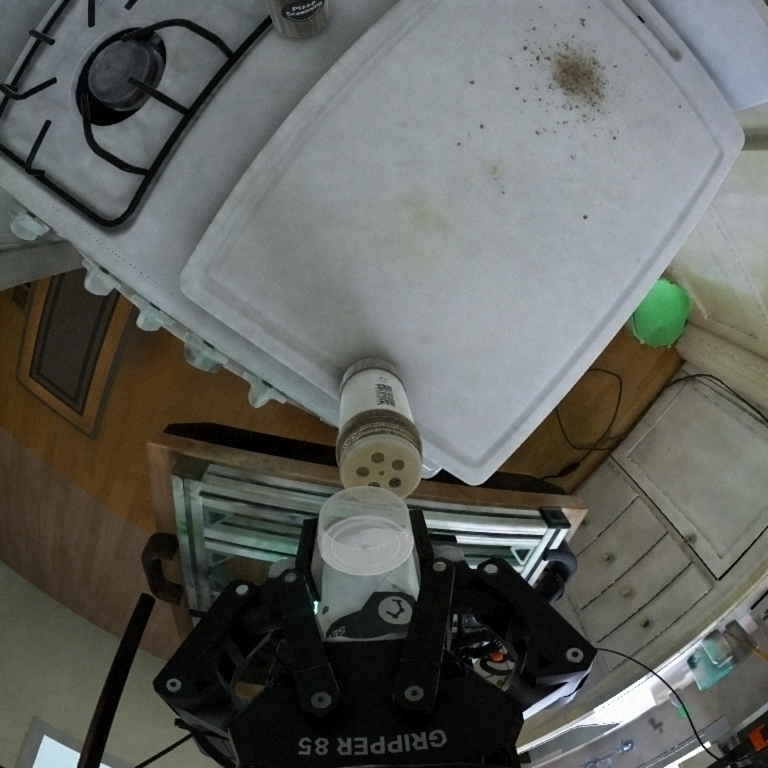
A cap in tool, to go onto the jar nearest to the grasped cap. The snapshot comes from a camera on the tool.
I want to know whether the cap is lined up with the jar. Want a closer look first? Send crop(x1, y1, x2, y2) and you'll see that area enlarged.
crop(270, 380, 490, 600)
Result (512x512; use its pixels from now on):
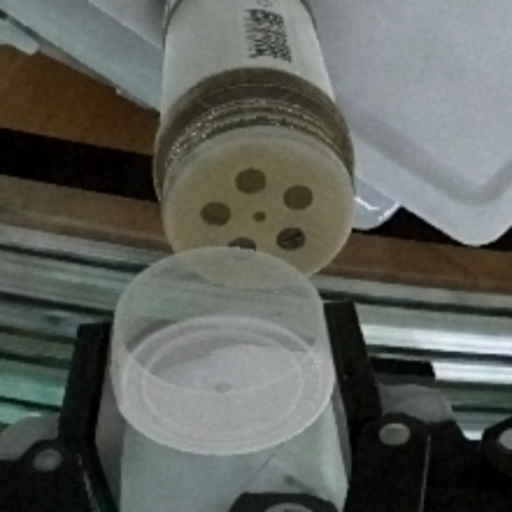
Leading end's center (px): [219, 326]
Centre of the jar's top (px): [259, 217]
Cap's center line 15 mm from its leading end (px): [222, 378]
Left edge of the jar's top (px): [161, 225]
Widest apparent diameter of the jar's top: 194 px
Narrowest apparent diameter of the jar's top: 156 px
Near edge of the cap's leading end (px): [211, 246]
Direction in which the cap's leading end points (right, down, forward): [-0.07, -0.42, 0.90]
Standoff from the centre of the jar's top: 8.0 mm
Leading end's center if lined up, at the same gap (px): [262, 241]
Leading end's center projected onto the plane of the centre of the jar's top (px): [218, 301]
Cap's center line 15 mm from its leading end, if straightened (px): [222, 376]
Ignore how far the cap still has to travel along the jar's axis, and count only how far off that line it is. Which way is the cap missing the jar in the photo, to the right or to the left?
It's missing it to the left.
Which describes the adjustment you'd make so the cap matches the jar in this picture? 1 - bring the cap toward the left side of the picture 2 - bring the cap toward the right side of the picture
2
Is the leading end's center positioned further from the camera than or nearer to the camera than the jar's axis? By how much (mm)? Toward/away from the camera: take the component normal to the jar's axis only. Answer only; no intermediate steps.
Further, 21.4 mm
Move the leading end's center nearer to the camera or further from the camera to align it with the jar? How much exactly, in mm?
Nearer, 21.4 mm
